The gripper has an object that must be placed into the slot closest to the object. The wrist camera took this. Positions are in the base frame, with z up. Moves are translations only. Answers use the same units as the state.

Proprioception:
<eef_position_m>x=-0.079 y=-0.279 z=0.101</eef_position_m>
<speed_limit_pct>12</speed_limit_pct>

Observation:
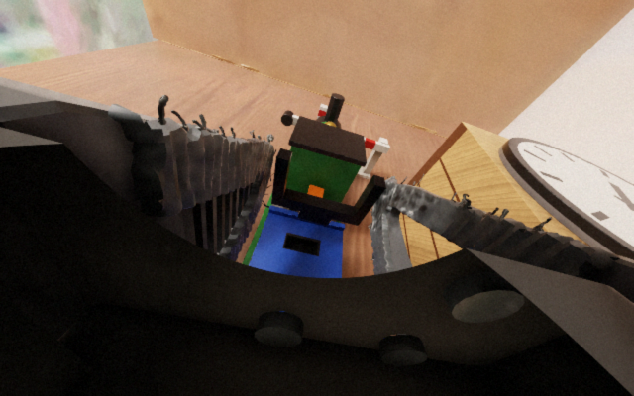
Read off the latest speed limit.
12%

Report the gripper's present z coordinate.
0.101 m

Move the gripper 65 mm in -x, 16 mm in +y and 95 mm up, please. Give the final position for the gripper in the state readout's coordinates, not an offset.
x=-0.144 y=-0.263 z=0.196

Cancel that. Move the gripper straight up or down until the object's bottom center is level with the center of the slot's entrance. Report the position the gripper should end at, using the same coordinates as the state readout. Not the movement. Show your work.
Now at x=-0.079 y=-0.279 z=0.101
Move by x=0.000 y=0.000 z=-0.015
x: -0.079 + 0.000 = -0.079
y: -0.279 + 0.000 = -0.279
z: 0.101 - 0.015 = 0.086
Answer: x=-0.079 y=-0.279 z=0.086
